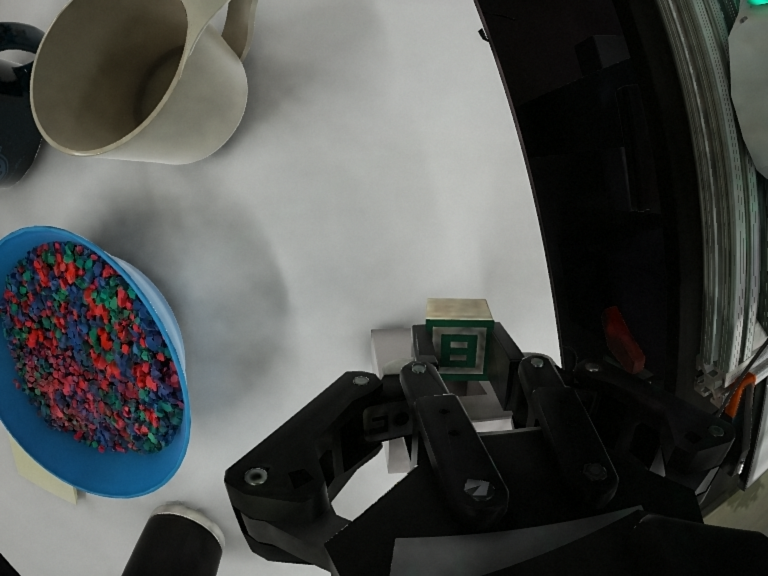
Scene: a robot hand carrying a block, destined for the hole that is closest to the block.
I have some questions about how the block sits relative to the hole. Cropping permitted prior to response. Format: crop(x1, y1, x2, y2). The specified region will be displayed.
crop(390, 280, 530, 420)
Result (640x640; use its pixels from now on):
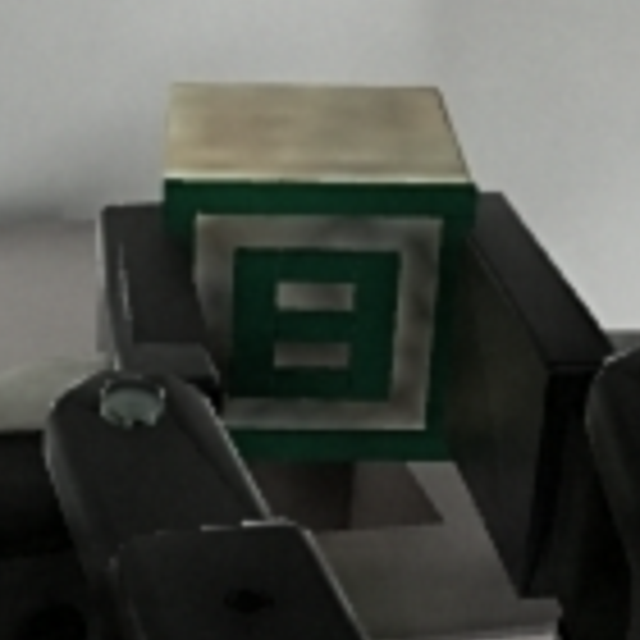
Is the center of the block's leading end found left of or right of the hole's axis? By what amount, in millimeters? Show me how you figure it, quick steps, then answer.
Leading end at (299, 390), hole at (264, 464)
Gap along the axis ≈ 8.5 mm
Pushed straight in, it lands at (293, 465)
Its miss has a component of 28.5 px right
Scale that way ≈ 9.73 px/mm
Offset = 28.5 / 9.73 = 2.9 mm
Answer: 2.9 mm right
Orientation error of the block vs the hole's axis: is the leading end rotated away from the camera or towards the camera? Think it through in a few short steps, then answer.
Leading end at (299, 390)
20 mm back along its center line: (309, 207)
If it were straight, that would be at (313, 203)
The difference has a component of 4.4 px towards the camera
At about 3.35 px/mm, that's 4.4 / 3.35 = 1.3 mm
Its back end leans asin(1.3 / 20) = 4° that way, so its leading end points away from the camera
Answer: away
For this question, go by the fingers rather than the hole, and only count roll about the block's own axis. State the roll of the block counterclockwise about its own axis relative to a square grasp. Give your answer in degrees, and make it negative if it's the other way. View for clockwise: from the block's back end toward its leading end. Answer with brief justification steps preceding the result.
Across its leading end, its midline runs from (160, 387) to (436, 391)
Square in the fingers, that would run from (161, 395) to (434, 383)
So it's rolled about 7° clockwise
Answer: -7
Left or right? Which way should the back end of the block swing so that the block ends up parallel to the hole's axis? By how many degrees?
1° right
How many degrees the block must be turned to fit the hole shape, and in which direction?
12° counterclockwise
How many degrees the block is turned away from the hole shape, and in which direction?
12° clockwise
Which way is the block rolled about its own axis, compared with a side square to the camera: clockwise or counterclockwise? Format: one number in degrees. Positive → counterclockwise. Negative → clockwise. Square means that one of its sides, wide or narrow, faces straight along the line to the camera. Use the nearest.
4
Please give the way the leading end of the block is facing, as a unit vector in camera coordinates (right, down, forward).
[0.02, 0.95, 0.30]
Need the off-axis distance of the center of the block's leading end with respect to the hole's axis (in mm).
3.0
